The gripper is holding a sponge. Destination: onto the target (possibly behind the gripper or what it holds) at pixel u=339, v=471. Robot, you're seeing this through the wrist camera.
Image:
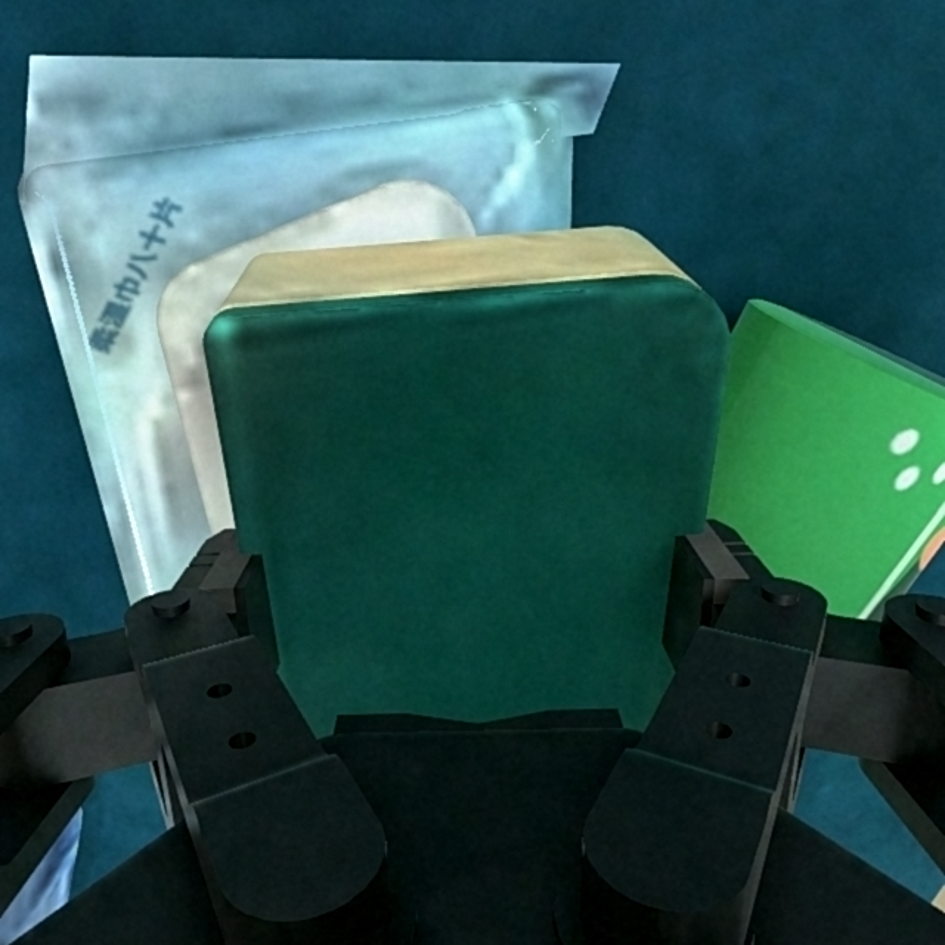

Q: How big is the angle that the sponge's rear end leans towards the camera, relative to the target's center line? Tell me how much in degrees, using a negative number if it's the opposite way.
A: -3.6
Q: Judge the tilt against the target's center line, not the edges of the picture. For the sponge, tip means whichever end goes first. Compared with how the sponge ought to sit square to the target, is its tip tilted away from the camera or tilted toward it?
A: Toward it
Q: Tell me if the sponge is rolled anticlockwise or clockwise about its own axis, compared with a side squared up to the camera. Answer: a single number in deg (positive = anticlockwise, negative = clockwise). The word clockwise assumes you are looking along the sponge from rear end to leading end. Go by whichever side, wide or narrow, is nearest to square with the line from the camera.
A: -4.6
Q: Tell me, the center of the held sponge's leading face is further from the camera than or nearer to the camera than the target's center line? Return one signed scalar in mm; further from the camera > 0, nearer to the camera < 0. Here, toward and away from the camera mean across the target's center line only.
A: -3.6
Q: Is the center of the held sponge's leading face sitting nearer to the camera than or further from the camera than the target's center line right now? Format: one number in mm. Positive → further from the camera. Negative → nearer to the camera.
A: -3.6
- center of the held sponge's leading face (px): (461, 496)
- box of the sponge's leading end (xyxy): [236, 224, 666, 700]
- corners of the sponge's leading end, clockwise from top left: (236, 239), (666, 224), (622, 680), (308, 700)
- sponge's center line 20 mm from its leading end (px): (468, 552)
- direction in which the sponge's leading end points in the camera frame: [-0.07, -0.48, 0.87]
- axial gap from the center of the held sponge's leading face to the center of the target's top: 18.5 mm
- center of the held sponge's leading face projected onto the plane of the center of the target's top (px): (456, 459)
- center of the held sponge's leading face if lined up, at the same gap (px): (333, 510)
